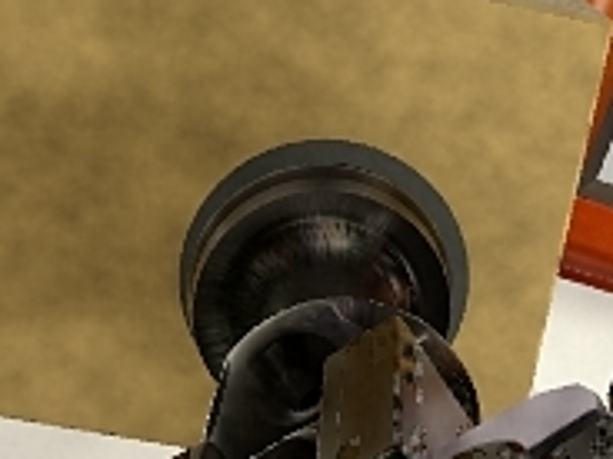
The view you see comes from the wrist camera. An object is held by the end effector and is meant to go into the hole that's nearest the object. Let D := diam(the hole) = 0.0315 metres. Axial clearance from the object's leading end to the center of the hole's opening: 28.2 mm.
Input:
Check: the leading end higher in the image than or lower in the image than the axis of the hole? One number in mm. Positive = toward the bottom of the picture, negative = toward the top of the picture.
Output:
-6

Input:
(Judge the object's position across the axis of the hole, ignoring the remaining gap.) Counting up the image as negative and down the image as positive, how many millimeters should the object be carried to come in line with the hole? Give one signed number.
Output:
+6 mm

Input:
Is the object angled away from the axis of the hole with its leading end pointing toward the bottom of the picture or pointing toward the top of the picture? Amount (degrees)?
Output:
Up, 5°

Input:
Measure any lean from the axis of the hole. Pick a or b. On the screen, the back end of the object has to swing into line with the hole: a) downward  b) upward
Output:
b

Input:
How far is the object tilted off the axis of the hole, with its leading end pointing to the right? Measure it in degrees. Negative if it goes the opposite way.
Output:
-2

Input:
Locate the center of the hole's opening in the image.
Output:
(325, 280)

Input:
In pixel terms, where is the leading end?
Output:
(320, 287)

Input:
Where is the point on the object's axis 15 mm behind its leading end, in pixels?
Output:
(324, 332)

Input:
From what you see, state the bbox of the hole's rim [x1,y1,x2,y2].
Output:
[204, 163, 444, 395]

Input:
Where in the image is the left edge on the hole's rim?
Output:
(203, 284)

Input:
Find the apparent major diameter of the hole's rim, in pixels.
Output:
242 px

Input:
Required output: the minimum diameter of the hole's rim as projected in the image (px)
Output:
231 px

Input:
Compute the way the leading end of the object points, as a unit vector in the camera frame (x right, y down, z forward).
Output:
[-0.16, -0.27, 0.95]

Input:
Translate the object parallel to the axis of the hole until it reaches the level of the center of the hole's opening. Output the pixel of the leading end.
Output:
(323, 234)
